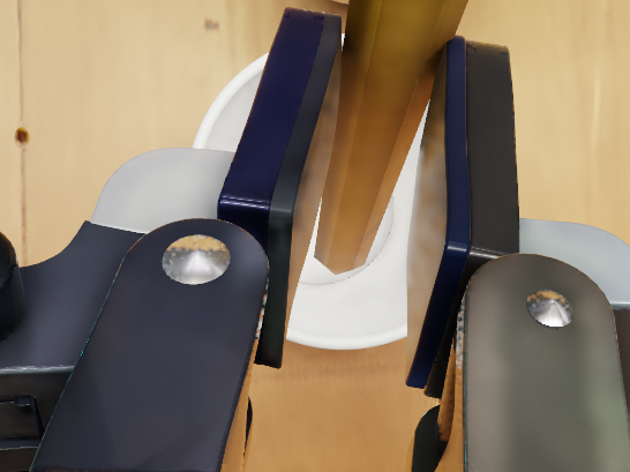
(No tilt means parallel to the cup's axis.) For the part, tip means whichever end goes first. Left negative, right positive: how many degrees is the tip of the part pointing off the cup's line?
2°

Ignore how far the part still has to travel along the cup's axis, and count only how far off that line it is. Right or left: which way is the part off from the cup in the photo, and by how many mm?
Left, 4.9 mm

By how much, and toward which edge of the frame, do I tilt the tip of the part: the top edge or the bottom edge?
14° toward the top edge

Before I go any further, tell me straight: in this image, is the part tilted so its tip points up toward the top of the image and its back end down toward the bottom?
No

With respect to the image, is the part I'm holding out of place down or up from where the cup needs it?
down
